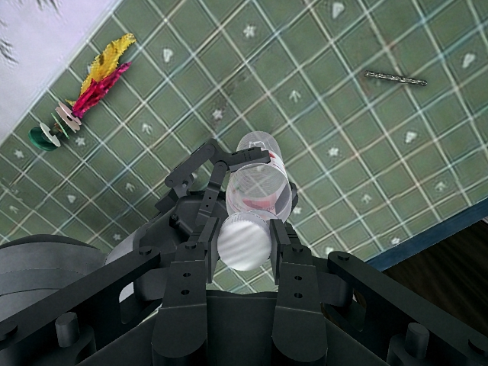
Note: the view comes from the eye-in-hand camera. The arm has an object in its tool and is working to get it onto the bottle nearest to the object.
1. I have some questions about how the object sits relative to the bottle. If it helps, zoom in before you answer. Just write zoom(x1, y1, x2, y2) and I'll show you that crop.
zoom(190, 140, 330, 280)
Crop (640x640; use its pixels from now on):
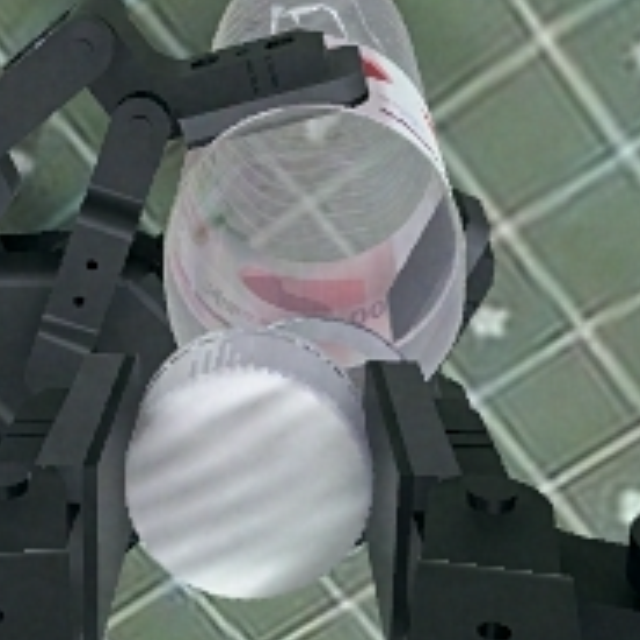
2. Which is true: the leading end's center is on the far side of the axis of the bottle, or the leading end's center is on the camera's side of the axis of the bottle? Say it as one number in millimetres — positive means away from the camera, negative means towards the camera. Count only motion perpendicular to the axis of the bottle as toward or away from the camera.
-11.1
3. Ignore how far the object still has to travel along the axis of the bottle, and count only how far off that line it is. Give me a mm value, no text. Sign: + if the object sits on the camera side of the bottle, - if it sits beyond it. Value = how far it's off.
11.1
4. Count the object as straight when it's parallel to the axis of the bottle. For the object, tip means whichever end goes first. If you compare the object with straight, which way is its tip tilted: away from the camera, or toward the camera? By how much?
Away from the camera, 12 degrees
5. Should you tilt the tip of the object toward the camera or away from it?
toward
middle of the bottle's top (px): x=315, y=412
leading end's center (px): x=251, y=435
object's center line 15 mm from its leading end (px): x=248, y=484
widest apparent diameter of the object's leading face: 230 px
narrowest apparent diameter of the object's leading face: 215 px
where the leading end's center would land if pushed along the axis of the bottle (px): x=257, y=349
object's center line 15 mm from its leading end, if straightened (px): x=246, y=506
